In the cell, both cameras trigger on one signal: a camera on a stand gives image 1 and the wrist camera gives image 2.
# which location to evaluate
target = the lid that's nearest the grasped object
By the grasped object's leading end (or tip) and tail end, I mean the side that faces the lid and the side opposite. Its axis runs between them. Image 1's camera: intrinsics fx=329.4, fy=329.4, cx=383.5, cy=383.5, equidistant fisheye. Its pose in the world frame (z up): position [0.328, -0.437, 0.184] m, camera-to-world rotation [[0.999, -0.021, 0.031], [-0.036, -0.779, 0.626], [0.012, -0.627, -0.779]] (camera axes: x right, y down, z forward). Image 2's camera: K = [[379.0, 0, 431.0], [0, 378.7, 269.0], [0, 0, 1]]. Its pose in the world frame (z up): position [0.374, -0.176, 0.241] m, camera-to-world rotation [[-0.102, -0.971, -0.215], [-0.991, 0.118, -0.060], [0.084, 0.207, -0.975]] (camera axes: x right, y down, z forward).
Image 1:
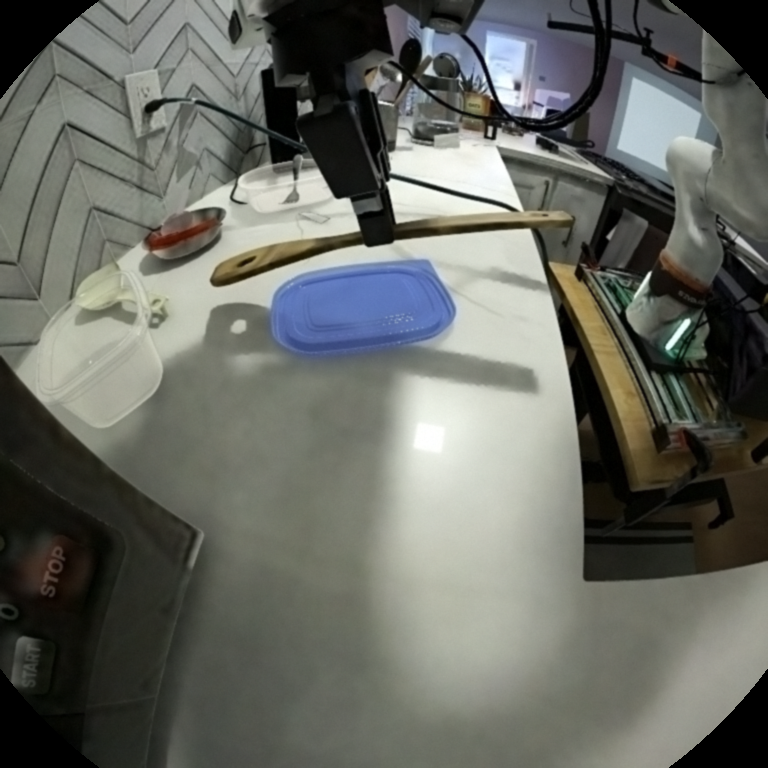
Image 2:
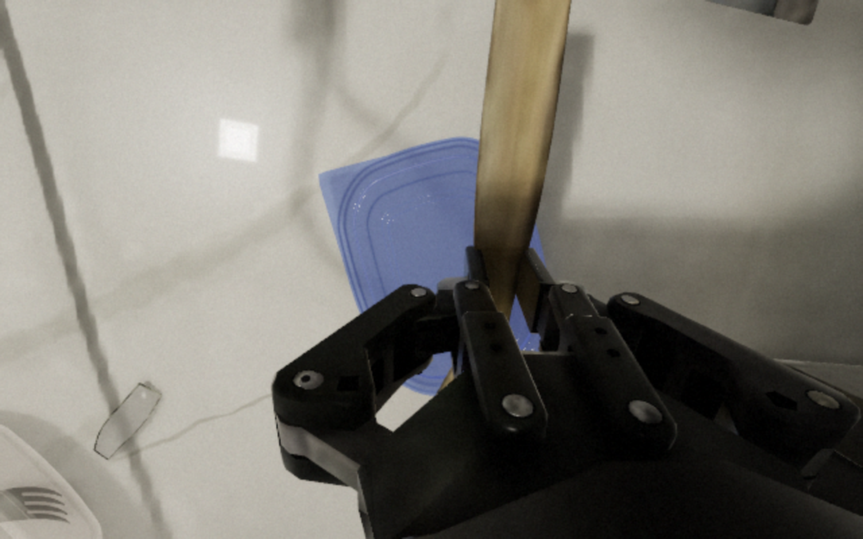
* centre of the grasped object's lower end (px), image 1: (362,243)
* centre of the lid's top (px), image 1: (361,298)
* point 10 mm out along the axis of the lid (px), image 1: (360,289)
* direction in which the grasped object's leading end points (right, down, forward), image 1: [0.21, 0.70, 0.68]
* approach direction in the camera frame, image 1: [-0.01, 0.63, 0.78]
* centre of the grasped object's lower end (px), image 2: (498,294)
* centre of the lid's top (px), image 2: (449,275)
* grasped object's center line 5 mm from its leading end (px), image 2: (500,299)
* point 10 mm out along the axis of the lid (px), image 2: (451,279)
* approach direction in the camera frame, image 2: [-0.08, -0.21, 0.97]
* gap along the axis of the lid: 62.5 mm
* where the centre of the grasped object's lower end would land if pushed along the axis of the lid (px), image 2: (473,267)
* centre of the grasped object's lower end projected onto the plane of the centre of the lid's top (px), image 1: (364,309)
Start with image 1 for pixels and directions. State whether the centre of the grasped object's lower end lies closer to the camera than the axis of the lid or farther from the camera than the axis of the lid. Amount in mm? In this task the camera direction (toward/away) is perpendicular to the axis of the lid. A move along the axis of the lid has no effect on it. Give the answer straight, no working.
15.6 mm closer
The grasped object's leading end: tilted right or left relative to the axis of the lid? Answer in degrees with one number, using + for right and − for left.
12
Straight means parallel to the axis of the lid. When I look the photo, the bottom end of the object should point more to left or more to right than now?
left
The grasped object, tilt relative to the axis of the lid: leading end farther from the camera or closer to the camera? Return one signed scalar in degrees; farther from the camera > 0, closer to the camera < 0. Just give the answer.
-8
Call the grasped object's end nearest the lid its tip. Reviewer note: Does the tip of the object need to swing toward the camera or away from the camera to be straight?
The tip needs to swing 8° away from the camera.
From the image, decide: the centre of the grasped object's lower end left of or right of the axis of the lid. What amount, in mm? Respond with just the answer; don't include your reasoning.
2.8 mm right
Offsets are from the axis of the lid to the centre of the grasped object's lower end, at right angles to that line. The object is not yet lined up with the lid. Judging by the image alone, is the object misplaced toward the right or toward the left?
Toward the right
